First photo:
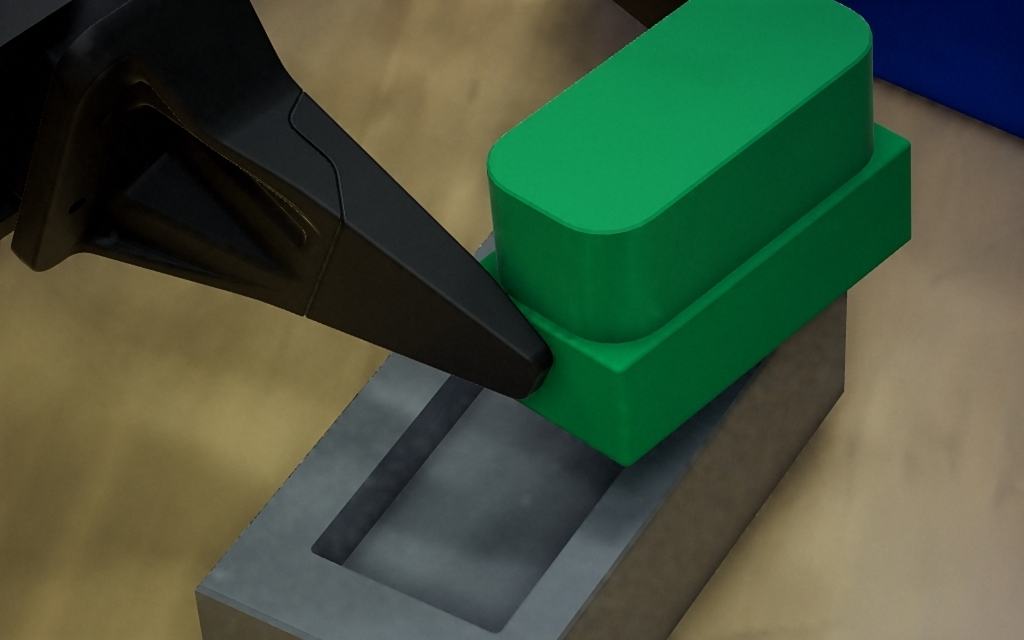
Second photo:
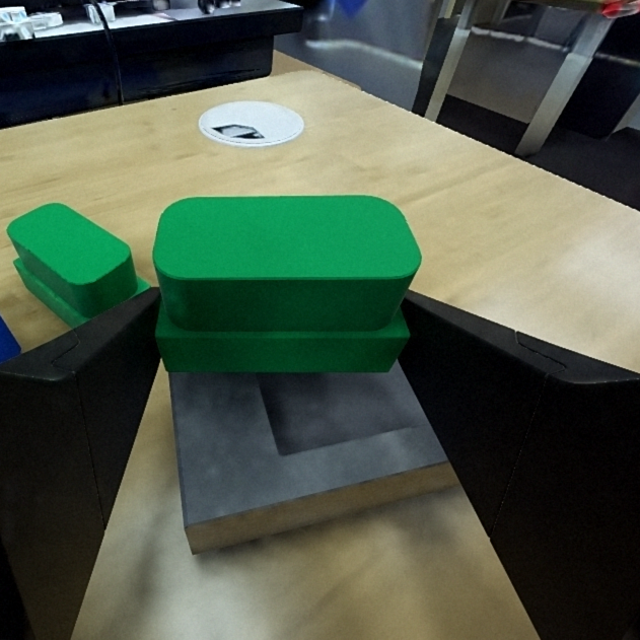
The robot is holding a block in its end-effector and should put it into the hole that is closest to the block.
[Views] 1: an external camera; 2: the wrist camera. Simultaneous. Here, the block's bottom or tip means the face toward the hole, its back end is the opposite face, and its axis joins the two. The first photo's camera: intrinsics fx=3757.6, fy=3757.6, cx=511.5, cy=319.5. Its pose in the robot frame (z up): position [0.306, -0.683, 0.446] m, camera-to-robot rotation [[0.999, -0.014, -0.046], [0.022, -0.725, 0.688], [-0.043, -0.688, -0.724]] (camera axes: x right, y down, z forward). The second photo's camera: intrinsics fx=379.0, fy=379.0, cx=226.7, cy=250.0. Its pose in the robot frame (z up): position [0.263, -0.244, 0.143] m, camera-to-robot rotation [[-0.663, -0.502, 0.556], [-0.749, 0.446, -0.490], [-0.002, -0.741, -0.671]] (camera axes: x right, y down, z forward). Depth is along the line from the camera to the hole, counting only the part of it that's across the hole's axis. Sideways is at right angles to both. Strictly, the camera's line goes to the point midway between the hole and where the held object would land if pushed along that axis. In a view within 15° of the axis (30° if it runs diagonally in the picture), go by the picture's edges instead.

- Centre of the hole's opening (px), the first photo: [516, 445]
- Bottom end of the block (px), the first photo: [694, 303]
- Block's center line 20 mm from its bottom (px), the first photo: [688, 200]
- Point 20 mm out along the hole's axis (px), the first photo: [510, 353]
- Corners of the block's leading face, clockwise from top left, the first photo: [468, 371], [755, 151], [914, 237], [627, 469]
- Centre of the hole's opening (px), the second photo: [360, 381]
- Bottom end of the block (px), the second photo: [272, 324]
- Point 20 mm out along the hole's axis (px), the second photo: [377, 344]
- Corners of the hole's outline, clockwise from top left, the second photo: [250, 355], [422, 323], [484, 409], [279, 456]
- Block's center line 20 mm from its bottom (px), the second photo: [277, 284]
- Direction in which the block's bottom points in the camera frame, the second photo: [0.03, 0.69, 0.72]
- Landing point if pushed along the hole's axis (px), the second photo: [269, 352]
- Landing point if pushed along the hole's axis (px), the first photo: [695, 373]
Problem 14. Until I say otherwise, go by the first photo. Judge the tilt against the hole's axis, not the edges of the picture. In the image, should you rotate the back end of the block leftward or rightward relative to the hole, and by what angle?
Rightward, 2°
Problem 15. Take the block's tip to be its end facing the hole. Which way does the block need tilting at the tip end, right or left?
Left
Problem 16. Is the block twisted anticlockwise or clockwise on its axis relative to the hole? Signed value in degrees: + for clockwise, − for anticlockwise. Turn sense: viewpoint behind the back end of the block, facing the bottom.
+13
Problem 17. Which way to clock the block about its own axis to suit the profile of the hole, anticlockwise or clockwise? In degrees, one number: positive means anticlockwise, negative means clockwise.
+13
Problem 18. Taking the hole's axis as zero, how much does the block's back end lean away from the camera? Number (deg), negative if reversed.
+4
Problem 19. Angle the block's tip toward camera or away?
away
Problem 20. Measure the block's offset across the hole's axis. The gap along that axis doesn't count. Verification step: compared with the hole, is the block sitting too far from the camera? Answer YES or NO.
YES
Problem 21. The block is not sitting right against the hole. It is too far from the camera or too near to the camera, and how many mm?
Too far from the camera, by 13.1 mm.
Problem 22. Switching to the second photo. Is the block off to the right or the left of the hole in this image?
The left
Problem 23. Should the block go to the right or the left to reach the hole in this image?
The right
